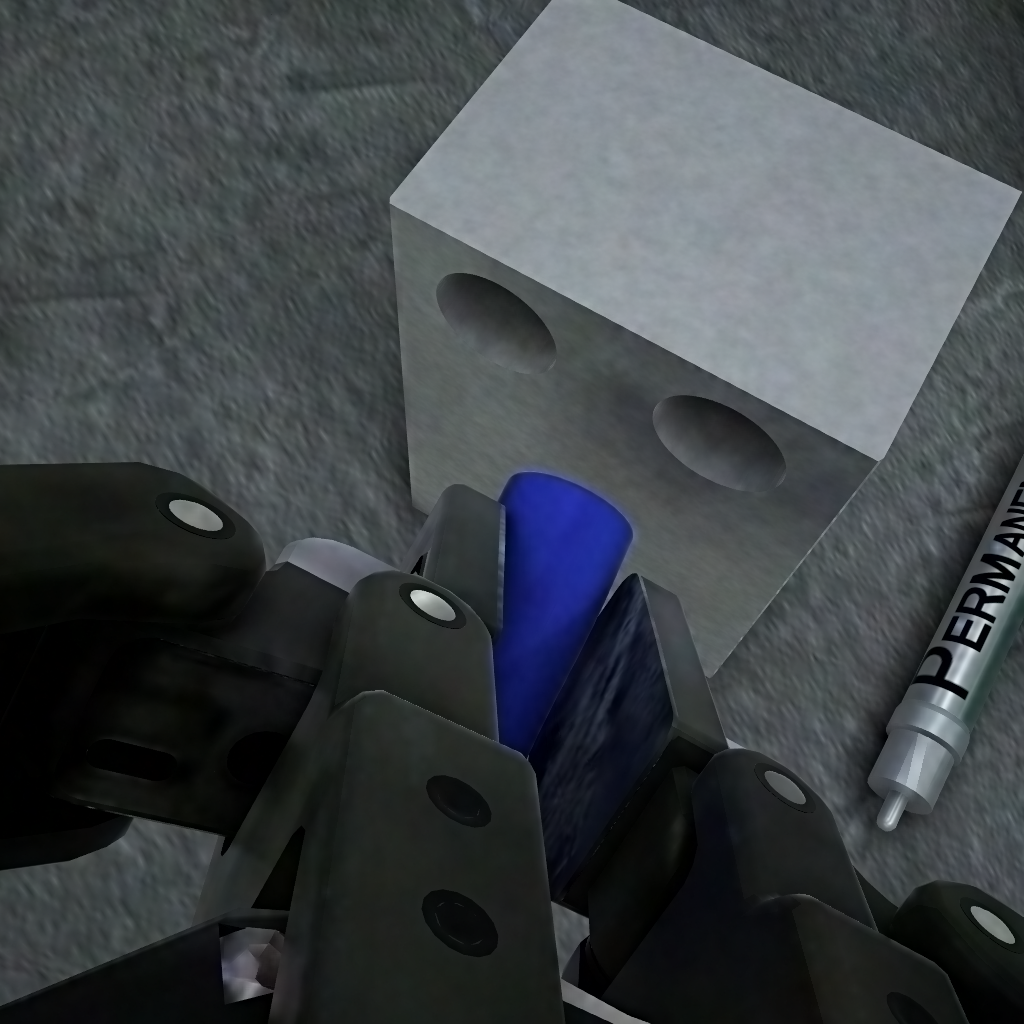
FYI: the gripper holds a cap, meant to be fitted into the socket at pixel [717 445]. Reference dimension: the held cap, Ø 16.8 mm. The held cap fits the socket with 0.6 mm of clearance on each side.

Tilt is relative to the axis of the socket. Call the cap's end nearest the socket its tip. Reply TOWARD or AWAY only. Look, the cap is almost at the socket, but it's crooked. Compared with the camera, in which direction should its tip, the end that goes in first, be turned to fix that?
AWAY
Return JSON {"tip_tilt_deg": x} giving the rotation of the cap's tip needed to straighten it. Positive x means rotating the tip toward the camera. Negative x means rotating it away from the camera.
{"tip_tilt_deg": -4}
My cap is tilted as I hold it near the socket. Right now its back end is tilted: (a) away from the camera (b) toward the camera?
a
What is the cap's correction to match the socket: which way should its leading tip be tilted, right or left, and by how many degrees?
Right, 6 degrees
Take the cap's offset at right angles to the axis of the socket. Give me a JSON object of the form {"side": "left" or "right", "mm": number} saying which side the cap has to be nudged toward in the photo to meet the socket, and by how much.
{"side": "right", "mm": 11.2}
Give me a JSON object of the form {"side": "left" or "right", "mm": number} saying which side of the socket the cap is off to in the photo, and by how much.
{"side": "left", "mm": 11.2}
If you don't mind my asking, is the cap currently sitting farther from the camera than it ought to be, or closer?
farther
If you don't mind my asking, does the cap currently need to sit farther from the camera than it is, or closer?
closer
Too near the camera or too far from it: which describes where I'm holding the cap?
Too far from it.
